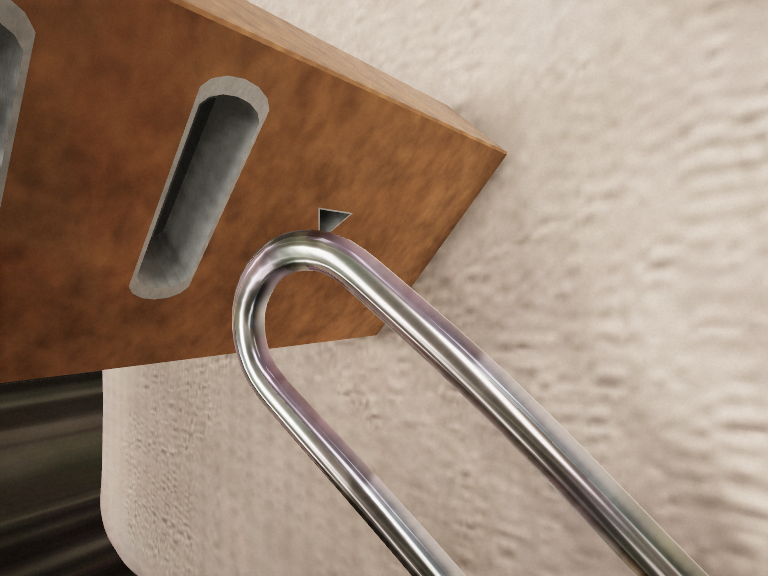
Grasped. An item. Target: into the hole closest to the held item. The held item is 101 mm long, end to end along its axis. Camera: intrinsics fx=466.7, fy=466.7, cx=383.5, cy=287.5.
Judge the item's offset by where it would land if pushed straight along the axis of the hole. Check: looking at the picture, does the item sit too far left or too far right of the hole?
Too far right

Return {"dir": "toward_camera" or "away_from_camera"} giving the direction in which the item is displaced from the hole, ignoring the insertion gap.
{"dir": "away_from_camera"}

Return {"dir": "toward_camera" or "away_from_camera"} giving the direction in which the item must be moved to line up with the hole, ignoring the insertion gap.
{"dir": "toward_camera"}

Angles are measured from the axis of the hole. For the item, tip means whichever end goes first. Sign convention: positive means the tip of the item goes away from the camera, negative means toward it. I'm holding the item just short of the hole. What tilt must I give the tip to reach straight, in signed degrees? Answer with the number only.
12

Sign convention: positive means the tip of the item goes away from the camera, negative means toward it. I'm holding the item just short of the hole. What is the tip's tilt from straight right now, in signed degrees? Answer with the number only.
-12

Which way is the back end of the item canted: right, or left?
It's canted right.

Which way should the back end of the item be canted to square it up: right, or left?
It should be canted left.

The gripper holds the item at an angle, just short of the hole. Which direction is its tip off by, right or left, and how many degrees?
Left, 9 degrees
